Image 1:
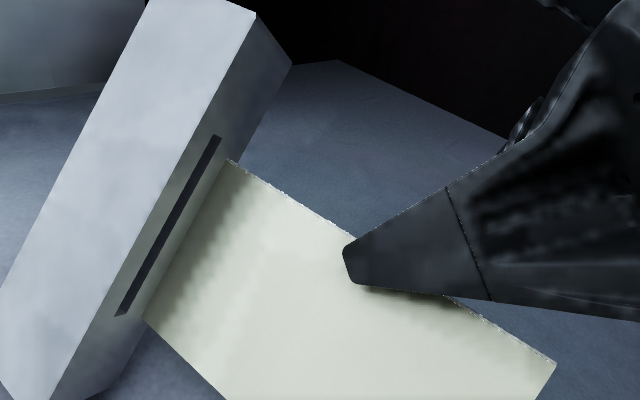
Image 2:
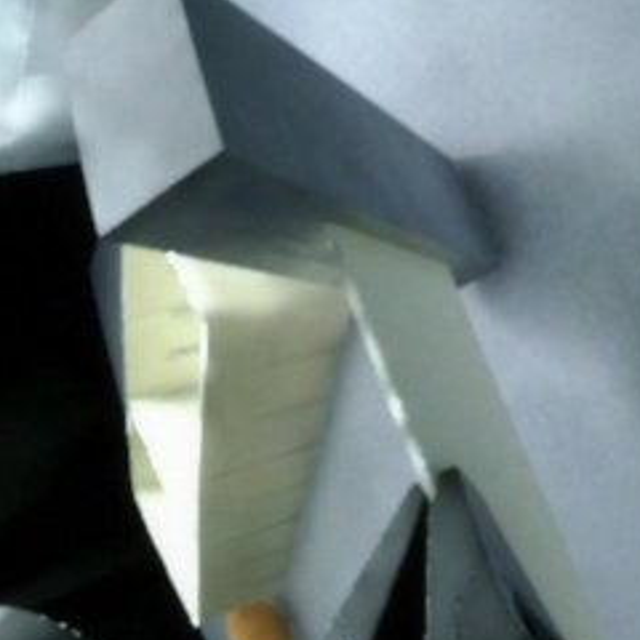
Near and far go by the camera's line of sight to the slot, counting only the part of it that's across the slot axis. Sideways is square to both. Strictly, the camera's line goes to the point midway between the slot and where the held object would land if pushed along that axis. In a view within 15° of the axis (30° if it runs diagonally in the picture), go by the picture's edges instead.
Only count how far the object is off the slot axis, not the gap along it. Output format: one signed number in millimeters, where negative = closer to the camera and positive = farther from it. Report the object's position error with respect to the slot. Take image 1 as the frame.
11.2
